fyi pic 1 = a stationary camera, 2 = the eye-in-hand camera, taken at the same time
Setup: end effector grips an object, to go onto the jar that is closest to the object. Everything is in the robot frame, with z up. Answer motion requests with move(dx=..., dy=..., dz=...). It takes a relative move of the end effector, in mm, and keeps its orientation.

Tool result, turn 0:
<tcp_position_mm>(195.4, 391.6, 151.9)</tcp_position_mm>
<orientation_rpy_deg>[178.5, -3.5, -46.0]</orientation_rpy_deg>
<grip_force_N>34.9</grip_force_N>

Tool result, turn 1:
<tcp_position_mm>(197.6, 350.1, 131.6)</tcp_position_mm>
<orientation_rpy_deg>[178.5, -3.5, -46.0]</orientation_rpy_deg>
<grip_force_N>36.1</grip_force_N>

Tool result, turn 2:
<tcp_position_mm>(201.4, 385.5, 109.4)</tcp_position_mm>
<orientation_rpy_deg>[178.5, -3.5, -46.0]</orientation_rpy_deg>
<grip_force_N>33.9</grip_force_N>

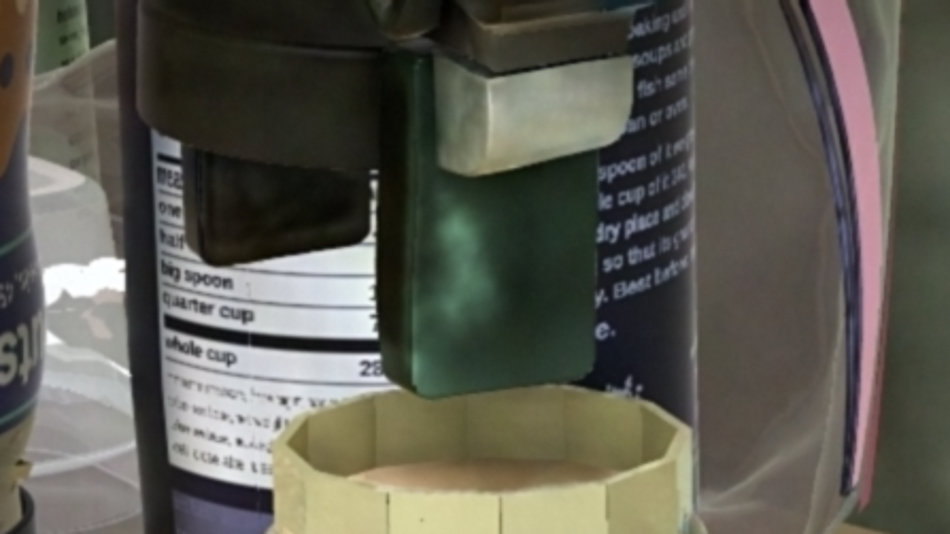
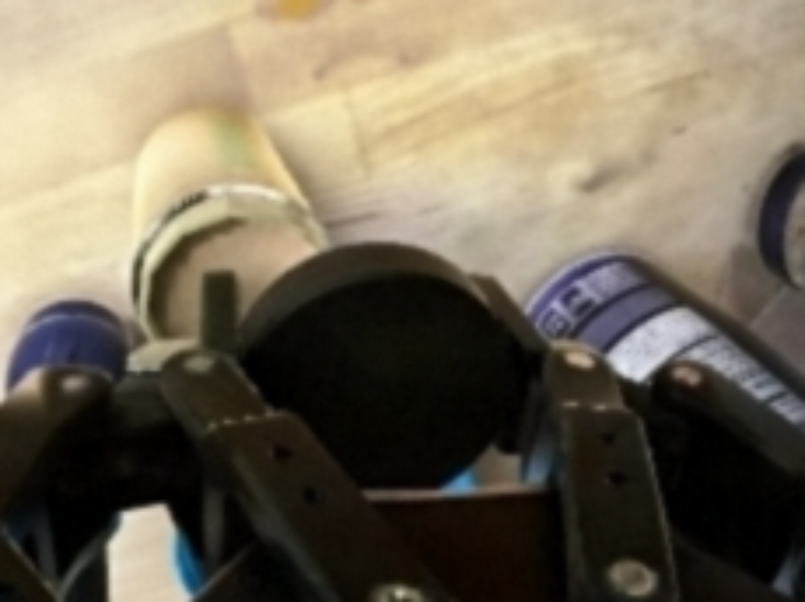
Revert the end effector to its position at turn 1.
move(dx=-3.8, dy=-35.4, dz=22.2)
